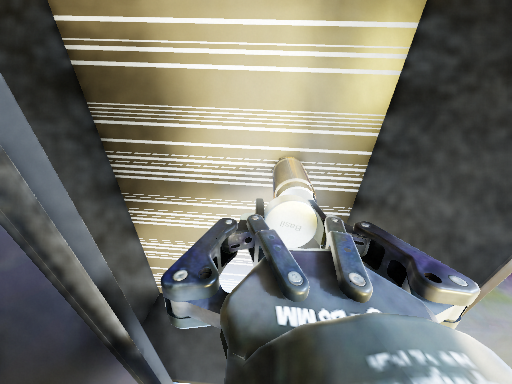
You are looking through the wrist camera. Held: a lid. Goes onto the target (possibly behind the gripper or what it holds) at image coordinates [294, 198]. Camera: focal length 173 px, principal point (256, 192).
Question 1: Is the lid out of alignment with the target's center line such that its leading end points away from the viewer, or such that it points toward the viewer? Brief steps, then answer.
If it were straight, the lid would be seen about 37° from end-on
It's seen about 29° from end-on
Its tail end leans 37 - 29 = 8° toward the viewer, so its leading end points away from the viewer
=> Away
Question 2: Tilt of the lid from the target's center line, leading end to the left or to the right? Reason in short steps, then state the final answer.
Leading end at (287, 217)
10 mm back along its center line: (289, 223)
If it were straight, that would be at (288, 225)
The difference has a component of 1.3 px to the right
At about 1.23 px/mm, that's 1.3 / 1.23 = 1.1 mm
Its tail end leans asin(1.1 / 10) = 6° that way, so its leading end points to the left
=> Left
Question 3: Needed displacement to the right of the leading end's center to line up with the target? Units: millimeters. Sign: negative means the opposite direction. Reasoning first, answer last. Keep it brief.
Leading end at (287, 217), target at (294, 198)
Gap along the axis ≈ 34.8 mm
Pushed straight on, it lands at (284, 197)
Its miss has a component of 9.7 px to the left
Scale that way ≈ 0.97 px/mm
Offset = 9.7 / 0.97 = 10.0 mm
=> 10.0
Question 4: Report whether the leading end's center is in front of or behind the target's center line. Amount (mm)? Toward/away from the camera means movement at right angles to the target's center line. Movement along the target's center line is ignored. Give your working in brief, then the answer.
Leading end at (287, 217), target at (294, 198)
Gap along the axis ≈ 34.8 mm
Pushed straight on, it lands at (284, 197)
Its miss has a component of 2.4 px toward the viewer
Scale that way ≈ 0.82 px/mm
Offset = 2.4 / 0.82 = 2.9 mm
=> In front, 2.9 mm
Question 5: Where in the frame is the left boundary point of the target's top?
(274, 202)
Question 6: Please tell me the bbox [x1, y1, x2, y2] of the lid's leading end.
[262, 194, 313, 239]
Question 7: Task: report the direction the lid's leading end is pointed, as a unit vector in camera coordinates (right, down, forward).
[0.00, -0.33, 0.95]
